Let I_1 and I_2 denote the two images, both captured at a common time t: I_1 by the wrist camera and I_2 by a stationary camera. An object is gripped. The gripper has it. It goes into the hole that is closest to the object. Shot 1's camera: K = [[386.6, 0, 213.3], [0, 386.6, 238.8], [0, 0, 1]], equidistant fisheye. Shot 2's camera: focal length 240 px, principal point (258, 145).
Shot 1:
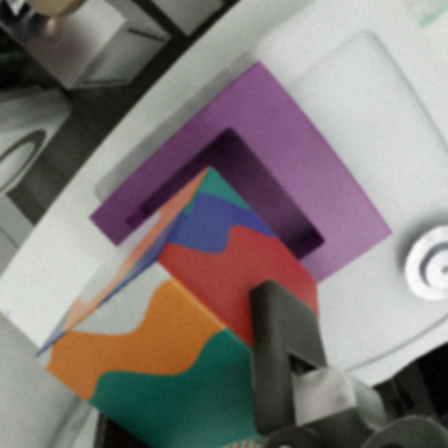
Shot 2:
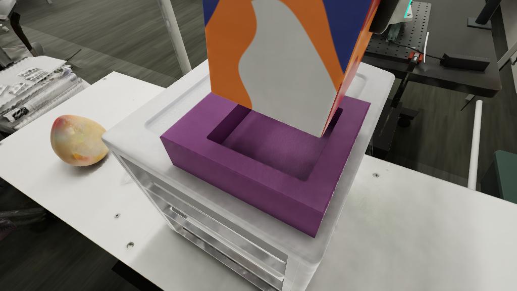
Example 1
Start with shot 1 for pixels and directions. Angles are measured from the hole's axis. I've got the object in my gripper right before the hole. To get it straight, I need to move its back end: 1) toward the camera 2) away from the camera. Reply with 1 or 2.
1
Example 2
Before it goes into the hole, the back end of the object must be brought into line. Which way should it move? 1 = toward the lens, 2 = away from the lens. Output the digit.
1
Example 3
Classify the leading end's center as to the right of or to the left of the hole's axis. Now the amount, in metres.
0.0005 m left
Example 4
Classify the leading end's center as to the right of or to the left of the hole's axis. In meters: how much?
0.0005 m left
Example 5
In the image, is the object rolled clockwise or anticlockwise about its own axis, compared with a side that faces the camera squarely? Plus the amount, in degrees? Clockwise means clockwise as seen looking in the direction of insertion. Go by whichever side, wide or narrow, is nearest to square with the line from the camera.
31° clockwise
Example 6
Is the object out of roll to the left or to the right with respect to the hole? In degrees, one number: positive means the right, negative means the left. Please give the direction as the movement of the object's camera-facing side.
-1
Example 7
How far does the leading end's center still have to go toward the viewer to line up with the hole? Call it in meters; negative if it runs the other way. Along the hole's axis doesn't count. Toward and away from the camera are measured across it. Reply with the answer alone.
0.0042
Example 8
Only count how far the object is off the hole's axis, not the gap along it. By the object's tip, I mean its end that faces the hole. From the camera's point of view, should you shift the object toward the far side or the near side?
The near side
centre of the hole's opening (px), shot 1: (222, 230)
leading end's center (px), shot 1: (208, 269)
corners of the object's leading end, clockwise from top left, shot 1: (106, 255), (210, 163), (318, 281), (206, 346)
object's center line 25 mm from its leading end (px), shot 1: (193, 313)
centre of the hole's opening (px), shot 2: (277, 122)
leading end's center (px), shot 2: (287, 84)
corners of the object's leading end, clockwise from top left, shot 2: (210, 93), (265, 47), (354, 77), (320, 140)
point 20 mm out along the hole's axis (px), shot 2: (278, 96)
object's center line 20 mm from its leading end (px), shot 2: (294, 47)
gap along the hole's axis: 0.0274 m
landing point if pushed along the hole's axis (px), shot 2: (284, 123)
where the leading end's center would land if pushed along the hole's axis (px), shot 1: (218, 238)
